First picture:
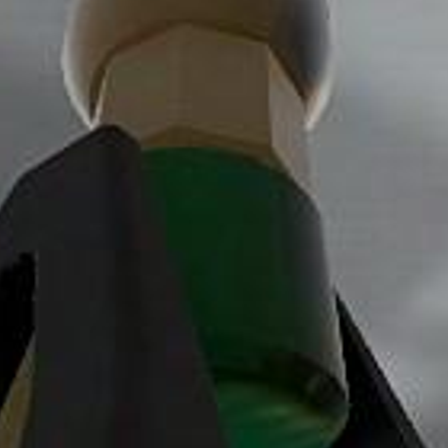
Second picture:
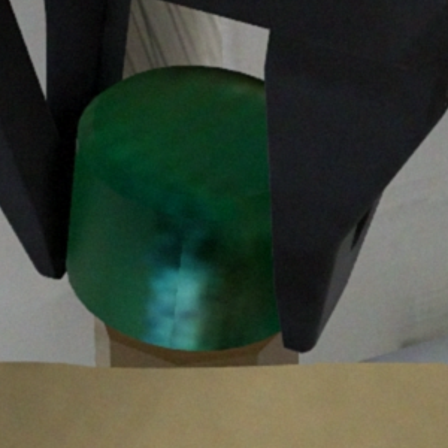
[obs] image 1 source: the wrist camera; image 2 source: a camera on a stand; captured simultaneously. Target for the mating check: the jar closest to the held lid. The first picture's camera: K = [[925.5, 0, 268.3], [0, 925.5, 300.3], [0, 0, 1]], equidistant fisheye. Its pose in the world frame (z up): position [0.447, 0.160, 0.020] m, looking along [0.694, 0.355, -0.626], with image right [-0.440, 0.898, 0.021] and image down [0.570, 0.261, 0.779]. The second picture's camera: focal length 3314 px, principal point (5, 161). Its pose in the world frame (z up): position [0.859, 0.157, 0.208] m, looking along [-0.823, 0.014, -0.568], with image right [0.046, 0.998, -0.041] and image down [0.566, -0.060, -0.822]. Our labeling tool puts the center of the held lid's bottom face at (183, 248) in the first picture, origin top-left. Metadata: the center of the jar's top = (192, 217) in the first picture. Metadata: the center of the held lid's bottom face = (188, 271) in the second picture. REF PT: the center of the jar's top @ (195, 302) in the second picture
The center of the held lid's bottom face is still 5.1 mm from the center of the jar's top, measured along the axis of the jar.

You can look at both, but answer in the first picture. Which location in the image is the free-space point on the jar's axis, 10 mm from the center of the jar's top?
(189, 285)
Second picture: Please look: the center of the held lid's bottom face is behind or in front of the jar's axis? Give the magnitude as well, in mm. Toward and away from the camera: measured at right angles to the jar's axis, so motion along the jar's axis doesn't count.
in front, 0.1 mm
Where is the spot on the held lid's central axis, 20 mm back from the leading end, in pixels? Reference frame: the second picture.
(199, 147)
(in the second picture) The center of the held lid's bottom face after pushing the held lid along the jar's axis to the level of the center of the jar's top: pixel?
(188, 302)
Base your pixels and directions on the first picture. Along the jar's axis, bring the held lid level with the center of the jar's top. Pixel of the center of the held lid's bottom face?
(185, 215)
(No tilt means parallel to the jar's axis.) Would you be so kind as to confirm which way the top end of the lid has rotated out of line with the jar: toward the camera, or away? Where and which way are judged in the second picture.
Toward
